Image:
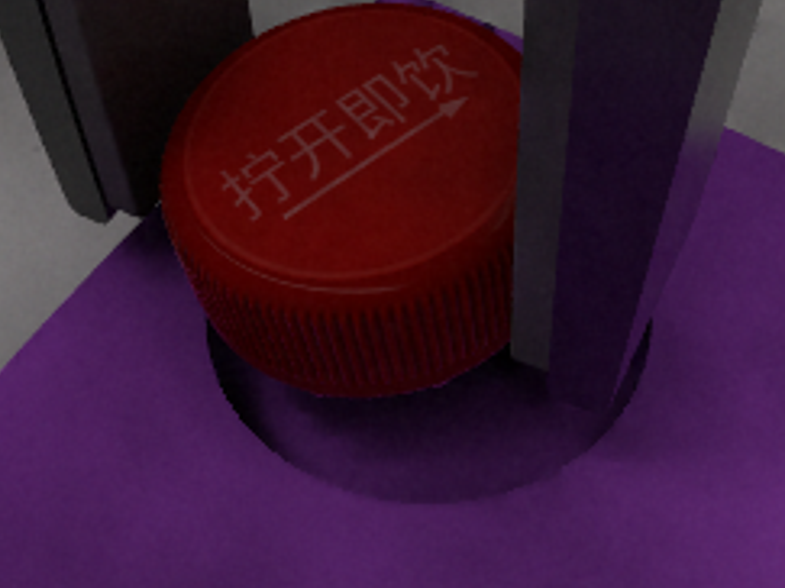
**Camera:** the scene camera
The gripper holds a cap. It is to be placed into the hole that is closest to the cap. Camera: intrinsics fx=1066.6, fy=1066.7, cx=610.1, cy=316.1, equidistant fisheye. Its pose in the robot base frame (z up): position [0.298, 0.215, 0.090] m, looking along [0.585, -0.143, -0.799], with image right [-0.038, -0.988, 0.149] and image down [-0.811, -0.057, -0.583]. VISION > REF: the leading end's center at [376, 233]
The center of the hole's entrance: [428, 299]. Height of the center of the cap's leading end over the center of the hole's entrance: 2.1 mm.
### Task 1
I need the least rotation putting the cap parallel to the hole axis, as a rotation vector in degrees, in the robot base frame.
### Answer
[6, 5, 0]
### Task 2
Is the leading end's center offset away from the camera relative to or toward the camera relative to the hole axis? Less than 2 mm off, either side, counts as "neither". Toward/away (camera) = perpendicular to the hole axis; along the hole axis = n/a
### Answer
Away
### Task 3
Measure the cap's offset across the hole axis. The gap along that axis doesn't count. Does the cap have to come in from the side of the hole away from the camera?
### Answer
Yes
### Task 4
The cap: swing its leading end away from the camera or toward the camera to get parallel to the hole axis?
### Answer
Toward
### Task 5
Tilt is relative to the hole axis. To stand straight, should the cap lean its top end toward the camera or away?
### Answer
away
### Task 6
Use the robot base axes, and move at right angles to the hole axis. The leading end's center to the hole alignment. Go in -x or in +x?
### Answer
-x
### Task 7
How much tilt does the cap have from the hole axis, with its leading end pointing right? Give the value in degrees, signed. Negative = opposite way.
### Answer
6.2
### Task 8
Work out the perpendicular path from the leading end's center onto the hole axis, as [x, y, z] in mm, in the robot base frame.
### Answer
[-4.6, -4.6, 0.0]
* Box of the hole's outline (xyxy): [207, 139, 649, 503]
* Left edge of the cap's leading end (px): [197, 247]
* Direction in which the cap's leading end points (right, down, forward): [-0.05, 0.51, 0.86]
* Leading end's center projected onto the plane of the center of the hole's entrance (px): [376, 250]
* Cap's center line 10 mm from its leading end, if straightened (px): [373, 144]
